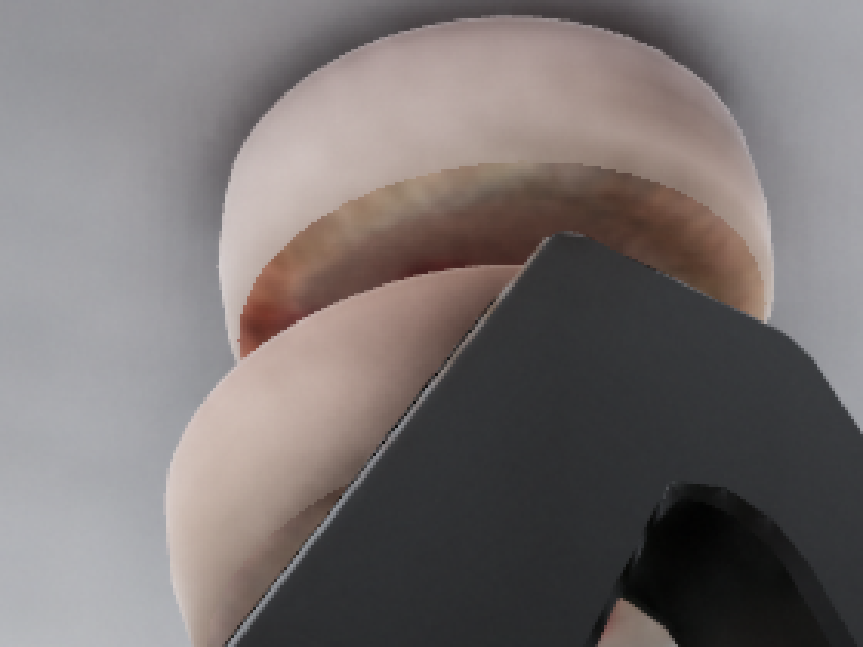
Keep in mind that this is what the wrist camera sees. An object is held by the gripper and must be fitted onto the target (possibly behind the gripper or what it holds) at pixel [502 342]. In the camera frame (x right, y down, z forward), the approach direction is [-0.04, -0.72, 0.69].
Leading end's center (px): [432, 430]
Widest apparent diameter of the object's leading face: 550 px
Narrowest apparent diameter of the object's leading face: 317 px
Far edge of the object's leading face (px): [451, 577]
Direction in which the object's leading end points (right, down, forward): [-0.21, -0.68, 0.70]
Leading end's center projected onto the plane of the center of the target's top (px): [428, 378]
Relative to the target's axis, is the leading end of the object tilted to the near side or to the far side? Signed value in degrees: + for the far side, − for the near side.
1
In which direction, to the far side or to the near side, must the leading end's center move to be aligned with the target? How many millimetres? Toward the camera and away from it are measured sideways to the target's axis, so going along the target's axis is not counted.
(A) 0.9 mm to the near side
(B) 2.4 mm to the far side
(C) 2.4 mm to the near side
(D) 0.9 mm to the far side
C
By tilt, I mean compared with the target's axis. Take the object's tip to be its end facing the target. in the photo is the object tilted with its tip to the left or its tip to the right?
left
